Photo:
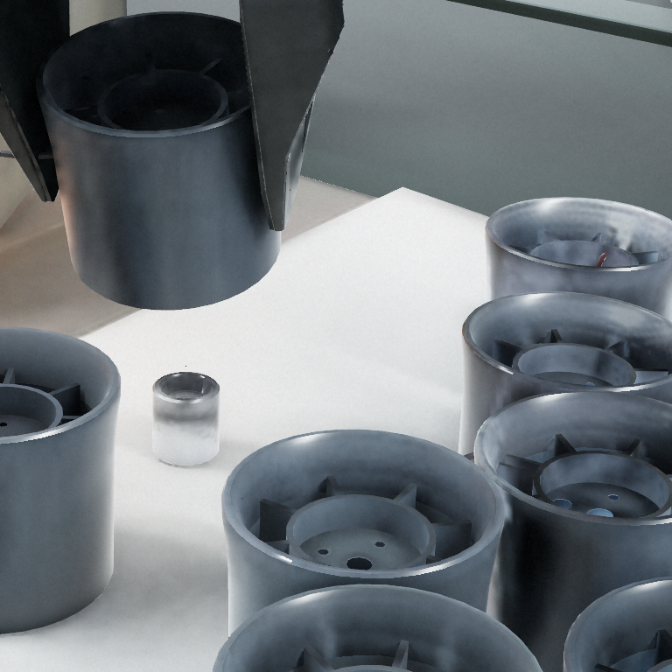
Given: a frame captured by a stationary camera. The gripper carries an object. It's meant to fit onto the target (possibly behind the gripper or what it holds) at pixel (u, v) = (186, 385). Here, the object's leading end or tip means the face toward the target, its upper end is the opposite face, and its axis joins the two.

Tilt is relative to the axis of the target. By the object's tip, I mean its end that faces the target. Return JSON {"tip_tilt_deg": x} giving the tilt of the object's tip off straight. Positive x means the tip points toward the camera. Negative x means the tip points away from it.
{"tip_tilt_deg": -13}

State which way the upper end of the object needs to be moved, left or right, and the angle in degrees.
Right, 5 degrees

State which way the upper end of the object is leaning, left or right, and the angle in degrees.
Left, 5 degrees

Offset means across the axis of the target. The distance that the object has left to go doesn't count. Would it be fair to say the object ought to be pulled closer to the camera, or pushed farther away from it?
pushed

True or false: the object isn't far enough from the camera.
True

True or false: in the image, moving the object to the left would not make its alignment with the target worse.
False
